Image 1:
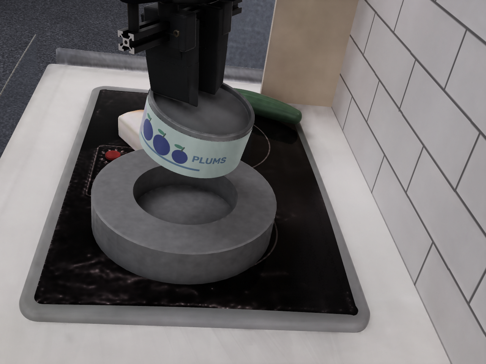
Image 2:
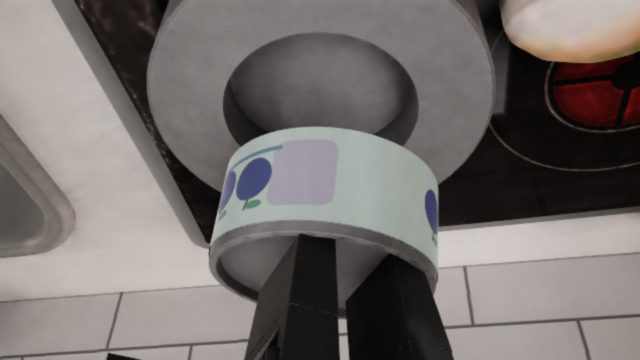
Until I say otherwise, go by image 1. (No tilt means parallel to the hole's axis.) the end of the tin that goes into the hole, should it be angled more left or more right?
right
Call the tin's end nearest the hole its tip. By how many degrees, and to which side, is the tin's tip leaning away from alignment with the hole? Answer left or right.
9 degrees, left
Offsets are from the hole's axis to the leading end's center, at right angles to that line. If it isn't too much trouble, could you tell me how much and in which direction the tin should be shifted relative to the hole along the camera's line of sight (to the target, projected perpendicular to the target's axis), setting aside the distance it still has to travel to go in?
3.9 mm toward the camera
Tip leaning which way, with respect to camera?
Away from the camera.
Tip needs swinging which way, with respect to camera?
Toward the camera.
